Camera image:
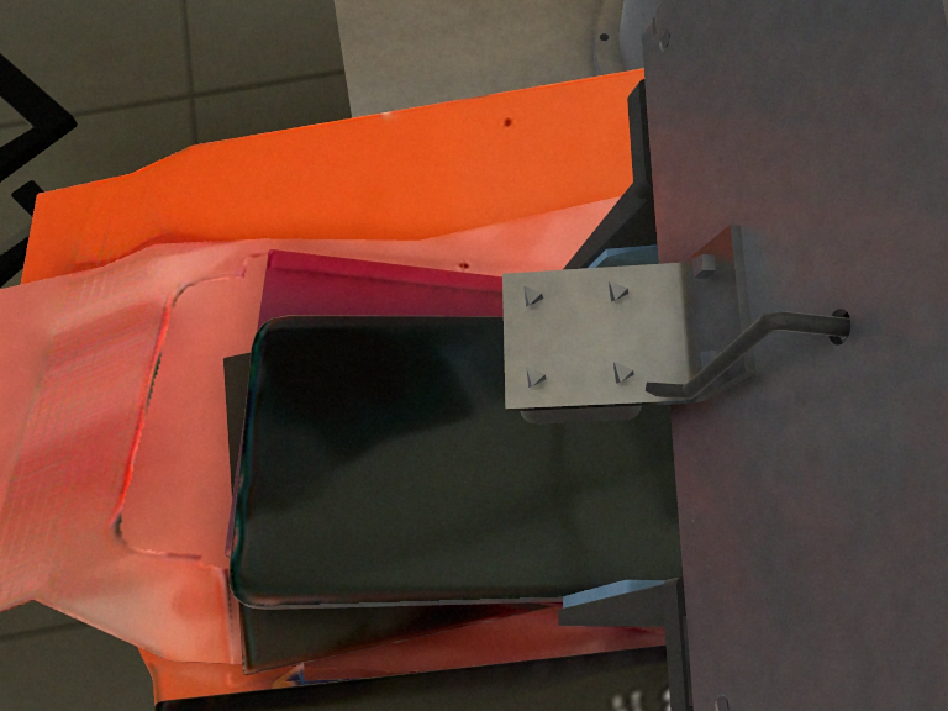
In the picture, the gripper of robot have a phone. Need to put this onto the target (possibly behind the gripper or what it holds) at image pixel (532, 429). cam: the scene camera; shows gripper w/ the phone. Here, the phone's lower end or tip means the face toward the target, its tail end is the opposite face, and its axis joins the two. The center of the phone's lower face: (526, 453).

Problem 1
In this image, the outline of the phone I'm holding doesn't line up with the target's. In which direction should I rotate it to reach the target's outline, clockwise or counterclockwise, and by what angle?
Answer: Clockwise, 9°.
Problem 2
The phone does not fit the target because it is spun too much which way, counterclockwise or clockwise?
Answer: counterclockwise
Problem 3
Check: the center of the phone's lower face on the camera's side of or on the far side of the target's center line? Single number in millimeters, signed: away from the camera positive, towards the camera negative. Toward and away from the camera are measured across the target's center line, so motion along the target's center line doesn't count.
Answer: -8.9
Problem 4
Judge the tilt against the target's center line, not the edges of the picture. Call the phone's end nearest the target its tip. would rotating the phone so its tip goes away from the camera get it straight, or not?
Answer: no
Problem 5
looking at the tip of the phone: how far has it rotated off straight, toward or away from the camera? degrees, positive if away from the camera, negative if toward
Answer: +2°
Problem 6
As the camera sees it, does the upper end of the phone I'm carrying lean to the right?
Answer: No
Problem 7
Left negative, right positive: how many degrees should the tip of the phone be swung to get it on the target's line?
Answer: -3°
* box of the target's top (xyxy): [198, 246, 844, 646]
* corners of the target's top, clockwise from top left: (273, 246), (844, 315), (839, 646), (198, 553)
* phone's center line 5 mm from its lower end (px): (525, 448)
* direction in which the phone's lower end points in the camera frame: [0.08, 0.35, 0.93]
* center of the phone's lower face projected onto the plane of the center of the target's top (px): (525, 459)
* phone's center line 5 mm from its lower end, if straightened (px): (526, 447)
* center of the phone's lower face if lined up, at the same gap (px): (533, 423)
